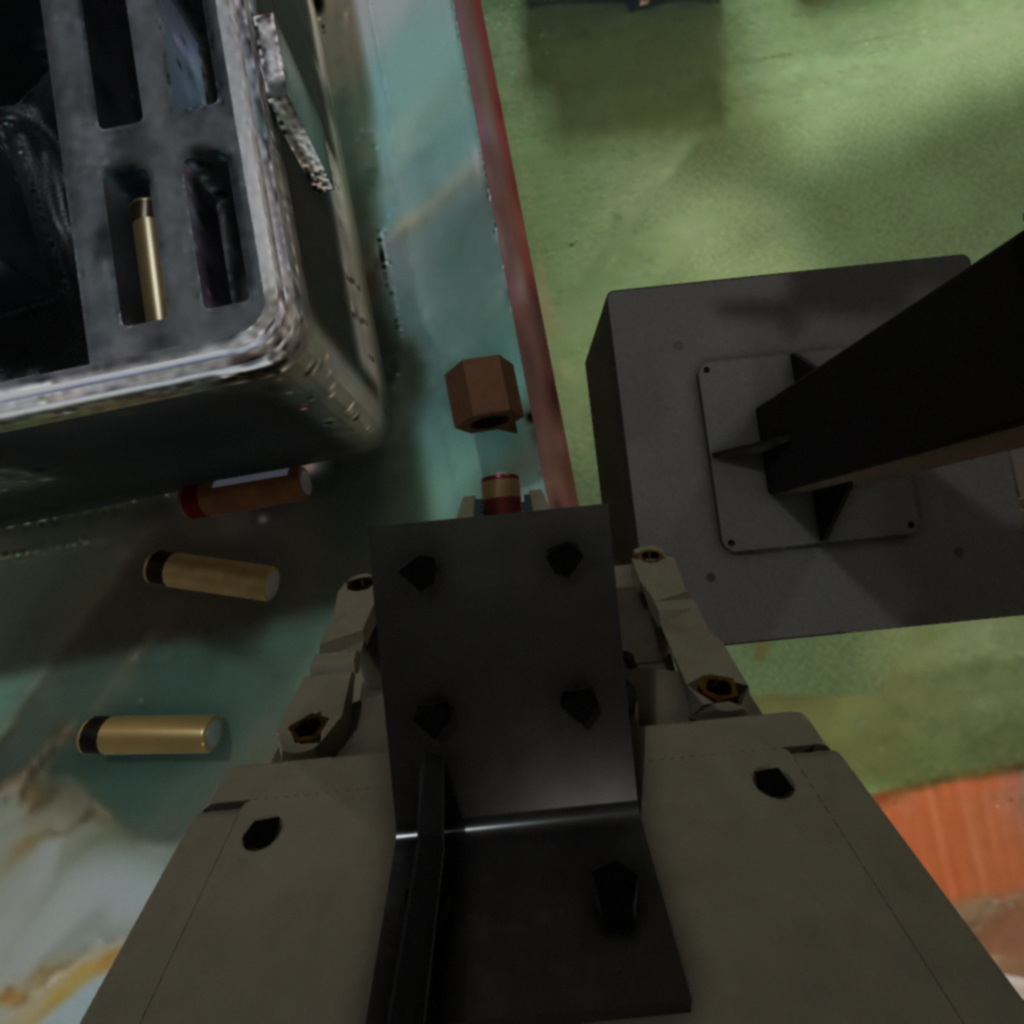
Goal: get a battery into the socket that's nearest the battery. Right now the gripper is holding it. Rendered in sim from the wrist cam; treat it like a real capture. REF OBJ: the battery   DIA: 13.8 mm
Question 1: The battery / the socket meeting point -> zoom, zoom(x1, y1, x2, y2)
zoom(420, 390, 560, 530)
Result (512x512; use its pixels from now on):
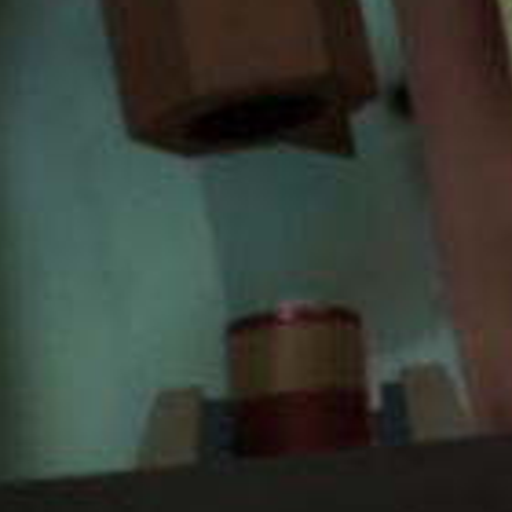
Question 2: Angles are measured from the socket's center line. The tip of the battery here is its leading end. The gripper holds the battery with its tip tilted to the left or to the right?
The tip is tilted to the right.
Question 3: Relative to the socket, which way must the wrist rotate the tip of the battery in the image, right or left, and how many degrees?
Left, 6 degrees
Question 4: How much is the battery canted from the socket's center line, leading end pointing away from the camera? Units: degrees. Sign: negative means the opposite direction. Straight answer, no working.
-1
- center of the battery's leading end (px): [290, 303]
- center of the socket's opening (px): [254, 119]
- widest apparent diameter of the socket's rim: 145 px
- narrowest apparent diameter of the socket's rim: 40 px
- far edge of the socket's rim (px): [258, 138]
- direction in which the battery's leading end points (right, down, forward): [-0.09, -0.99, 0.09]
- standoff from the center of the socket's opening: 20.0 mm
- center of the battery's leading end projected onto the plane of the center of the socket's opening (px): [252, 110]
